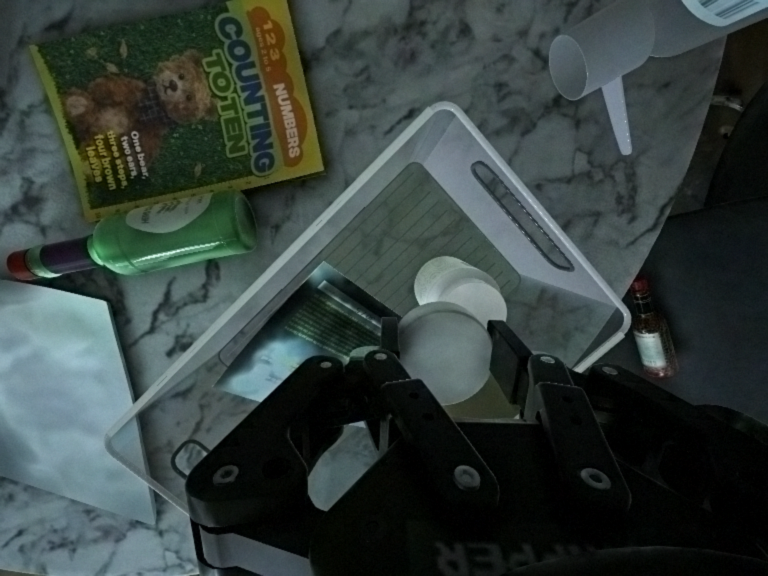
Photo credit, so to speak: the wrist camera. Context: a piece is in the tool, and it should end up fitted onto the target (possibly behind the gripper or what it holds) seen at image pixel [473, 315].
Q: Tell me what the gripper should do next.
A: Move the piece 28.2 mm to the right and 5.2 mm toward the top of the picture. Then slide it straight on.
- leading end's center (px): (438, 346)
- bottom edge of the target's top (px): (471, 347)
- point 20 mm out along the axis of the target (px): (483, 325)
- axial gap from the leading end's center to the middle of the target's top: 37.7 mm
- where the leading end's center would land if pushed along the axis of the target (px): (426, 323)
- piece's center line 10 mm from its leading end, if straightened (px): (441, 354)
